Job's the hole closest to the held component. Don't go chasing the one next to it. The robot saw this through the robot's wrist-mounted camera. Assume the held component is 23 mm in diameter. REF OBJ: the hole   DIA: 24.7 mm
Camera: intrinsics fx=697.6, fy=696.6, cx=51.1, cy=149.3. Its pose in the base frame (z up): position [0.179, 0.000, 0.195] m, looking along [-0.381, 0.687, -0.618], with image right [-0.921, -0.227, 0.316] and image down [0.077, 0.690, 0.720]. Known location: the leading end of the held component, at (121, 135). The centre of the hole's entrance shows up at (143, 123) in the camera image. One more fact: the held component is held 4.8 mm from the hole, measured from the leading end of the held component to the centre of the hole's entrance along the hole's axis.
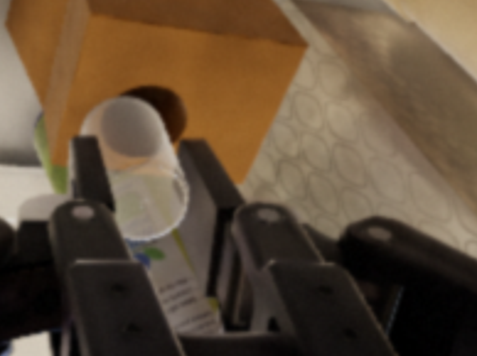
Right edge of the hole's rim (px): (186, 109)
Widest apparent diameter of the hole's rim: 89 px
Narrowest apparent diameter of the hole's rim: 70 px
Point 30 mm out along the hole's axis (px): (167, 192)
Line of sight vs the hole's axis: 37°
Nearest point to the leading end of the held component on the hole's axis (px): (147, 133)
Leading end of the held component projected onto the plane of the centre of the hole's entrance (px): (118, 125)

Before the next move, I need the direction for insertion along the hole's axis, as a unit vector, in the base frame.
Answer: [-0.26, 0.15, -0.95]

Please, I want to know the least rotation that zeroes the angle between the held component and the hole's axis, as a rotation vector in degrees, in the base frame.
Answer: [-10, -5, 2]

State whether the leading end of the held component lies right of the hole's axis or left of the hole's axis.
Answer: Left

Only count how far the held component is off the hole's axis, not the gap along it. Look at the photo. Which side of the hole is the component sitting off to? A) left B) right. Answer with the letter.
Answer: A

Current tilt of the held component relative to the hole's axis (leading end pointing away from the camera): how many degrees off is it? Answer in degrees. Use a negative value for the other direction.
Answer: 11

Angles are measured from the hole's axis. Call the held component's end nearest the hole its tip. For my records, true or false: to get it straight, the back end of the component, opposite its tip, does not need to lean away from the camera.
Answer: False

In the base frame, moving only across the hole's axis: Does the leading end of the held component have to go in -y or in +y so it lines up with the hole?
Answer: -y

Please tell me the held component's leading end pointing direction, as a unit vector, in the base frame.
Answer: [-0.33, 0.33, -0.89]
